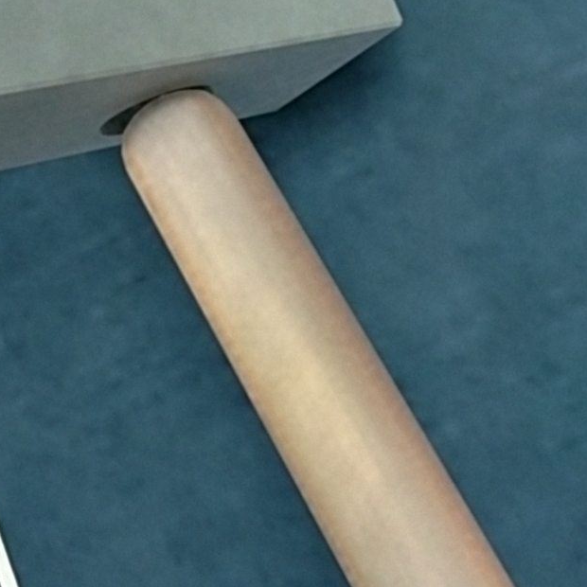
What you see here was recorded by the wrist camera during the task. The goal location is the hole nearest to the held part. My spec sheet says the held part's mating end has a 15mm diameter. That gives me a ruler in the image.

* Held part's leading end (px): [163, 111]
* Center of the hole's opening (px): [157, 111]
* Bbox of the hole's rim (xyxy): [99, 85, 215, 135]
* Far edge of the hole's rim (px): [162, 123]
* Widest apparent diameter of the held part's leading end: 99 px
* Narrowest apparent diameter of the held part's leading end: 43 px
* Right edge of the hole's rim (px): [215, 89]
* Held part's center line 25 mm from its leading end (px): [255, 279]
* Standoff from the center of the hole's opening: 1 mm
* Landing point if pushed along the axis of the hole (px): [159, 101]
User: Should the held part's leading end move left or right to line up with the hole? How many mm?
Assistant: 1 mm left
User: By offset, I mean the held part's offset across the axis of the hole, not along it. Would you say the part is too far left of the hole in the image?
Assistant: No
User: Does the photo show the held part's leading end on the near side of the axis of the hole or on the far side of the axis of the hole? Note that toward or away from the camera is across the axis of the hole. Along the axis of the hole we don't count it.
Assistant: Near side
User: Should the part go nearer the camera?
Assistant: No
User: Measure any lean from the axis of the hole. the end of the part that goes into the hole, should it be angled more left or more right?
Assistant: right
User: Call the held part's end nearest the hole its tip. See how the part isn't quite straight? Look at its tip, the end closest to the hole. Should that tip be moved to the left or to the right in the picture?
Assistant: Right
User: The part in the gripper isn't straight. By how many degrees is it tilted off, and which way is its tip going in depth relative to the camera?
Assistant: 13°, tip away from the camera
